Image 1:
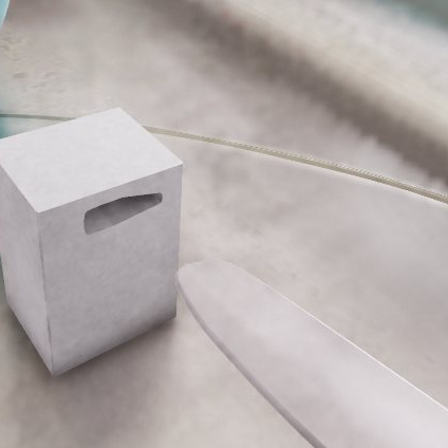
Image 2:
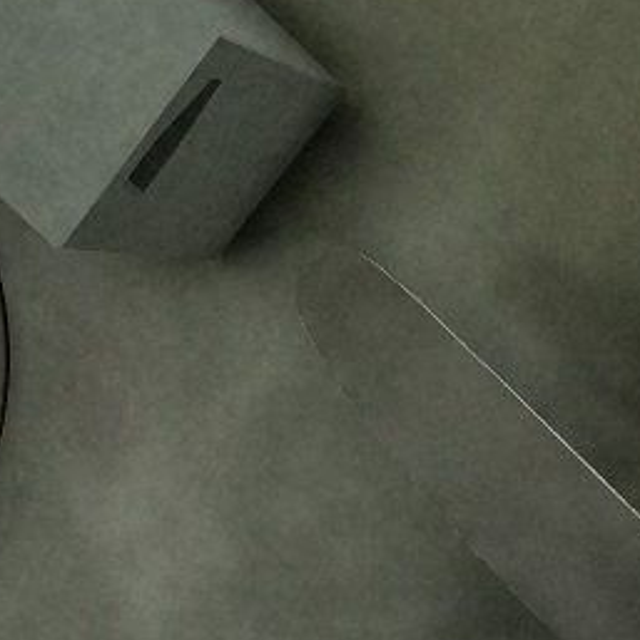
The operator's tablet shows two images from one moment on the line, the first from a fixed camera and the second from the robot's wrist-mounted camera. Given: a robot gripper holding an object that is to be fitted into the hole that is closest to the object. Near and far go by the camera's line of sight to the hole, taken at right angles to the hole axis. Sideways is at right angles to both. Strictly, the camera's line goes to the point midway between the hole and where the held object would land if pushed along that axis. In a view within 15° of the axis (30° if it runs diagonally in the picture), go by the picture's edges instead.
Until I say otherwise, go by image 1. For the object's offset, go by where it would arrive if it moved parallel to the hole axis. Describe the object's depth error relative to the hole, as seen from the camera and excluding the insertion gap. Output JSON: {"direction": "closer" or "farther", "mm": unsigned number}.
{"direction": "closer", "mm": 2}
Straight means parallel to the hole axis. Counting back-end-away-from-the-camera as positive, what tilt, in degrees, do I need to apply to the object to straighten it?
9 degrees
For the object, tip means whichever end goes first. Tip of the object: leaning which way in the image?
Left
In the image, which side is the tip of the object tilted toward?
Left
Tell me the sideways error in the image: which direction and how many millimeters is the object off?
Right, 2 mm
